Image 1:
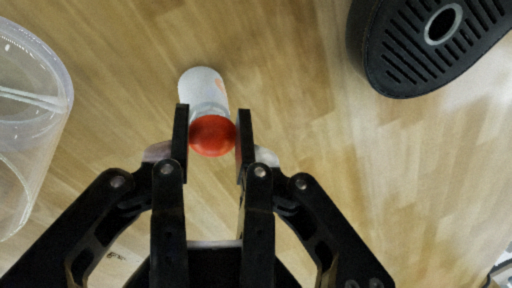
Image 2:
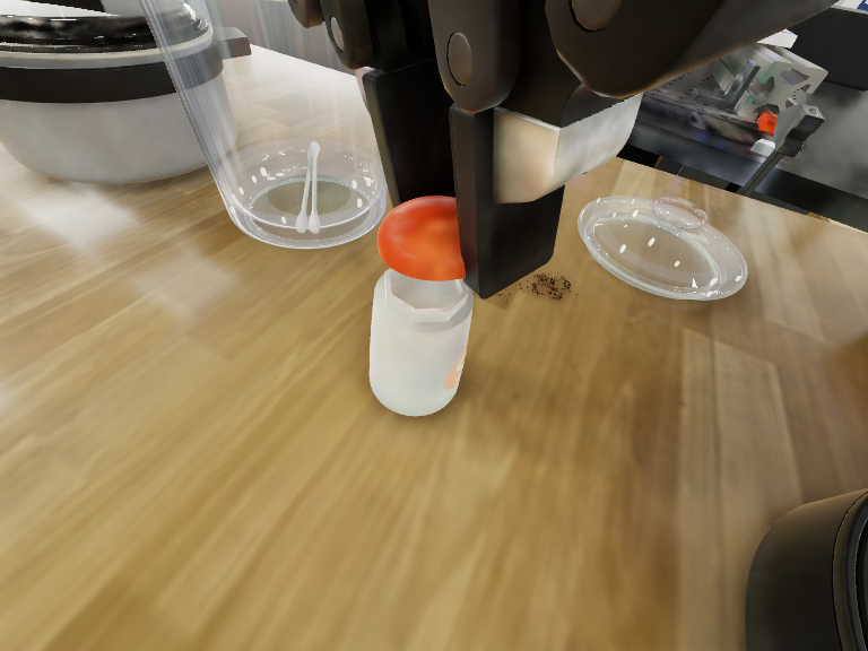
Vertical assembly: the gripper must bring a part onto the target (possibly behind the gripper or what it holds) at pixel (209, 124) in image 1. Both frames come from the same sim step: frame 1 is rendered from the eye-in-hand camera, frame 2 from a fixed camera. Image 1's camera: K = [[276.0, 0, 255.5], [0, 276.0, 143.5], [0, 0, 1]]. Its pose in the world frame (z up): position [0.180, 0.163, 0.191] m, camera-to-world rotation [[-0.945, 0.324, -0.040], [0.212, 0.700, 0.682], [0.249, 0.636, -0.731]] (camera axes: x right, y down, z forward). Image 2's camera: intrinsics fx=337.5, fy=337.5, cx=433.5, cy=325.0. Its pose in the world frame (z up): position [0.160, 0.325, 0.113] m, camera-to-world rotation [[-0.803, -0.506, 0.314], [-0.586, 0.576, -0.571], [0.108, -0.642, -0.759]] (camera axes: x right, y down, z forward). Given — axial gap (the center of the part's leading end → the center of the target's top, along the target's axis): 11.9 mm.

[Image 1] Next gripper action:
Tilt the part's back end 7.2° to the right, pivoting on its leading end. Then push it straight on.
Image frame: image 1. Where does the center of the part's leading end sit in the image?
(212, 134)
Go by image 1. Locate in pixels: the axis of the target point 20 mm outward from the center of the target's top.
(213, 145)
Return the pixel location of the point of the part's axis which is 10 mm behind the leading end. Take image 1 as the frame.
(212, 145)
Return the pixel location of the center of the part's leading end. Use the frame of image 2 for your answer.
(437, 246)
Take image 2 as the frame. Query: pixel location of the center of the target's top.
(425, 282)
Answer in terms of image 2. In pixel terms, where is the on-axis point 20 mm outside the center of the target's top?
(433, 218)
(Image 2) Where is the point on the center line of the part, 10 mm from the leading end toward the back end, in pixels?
(437, 208)
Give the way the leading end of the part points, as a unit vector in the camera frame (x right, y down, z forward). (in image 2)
[-0.01, 0.71, 0.71]
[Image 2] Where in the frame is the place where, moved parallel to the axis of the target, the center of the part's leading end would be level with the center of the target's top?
(432, 281)
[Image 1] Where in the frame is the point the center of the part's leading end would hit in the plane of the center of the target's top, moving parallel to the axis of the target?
(210, 122)
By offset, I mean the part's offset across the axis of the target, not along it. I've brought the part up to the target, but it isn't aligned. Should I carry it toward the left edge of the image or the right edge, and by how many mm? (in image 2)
The left edge, 1.6 mm
